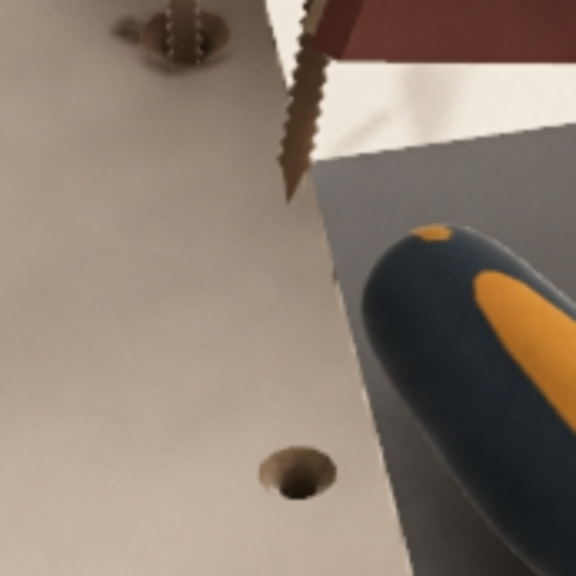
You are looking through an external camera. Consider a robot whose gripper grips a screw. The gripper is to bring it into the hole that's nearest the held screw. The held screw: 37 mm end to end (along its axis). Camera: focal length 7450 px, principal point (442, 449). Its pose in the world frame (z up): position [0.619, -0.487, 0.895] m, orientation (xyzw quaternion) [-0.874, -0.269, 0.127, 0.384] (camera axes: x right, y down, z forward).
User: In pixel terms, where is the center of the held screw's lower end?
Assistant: (287, 205)

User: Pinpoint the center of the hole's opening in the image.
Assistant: (297, 473)

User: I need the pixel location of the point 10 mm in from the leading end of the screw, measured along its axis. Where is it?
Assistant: (303, 112)

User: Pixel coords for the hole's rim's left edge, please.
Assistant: (263, 474)

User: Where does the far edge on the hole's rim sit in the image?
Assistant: (296, 450)

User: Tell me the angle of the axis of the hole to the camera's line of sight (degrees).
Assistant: 48

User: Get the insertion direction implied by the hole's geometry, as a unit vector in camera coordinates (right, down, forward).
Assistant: [0.02, 0.74, 0.67]

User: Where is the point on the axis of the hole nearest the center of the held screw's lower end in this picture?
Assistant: (287, 201)

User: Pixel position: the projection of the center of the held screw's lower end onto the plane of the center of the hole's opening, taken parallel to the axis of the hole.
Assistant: (298, 477)

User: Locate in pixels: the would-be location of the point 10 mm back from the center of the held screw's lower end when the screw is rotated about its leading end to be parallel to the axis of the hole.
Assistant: (284, 123)

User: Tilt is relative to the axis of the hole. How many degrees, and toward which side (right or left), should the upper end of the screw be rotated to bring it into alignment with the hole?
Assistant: 10° to the left

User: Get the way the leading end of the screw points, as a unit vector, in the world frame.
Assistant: [-0.02, -0.27, -0.96]

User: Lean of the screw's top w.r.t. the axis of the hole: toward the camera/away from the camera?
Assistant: away

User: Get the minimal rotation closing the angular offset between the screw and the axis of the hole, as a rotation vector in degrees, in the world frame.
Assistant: [16, -1, 0]

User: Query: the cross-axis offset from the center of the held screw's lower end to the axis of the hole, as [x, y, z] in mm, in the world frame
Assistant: [-0.4, 0.4, 0.0]

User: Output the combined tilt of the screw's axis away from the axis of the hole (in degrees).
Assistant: 16
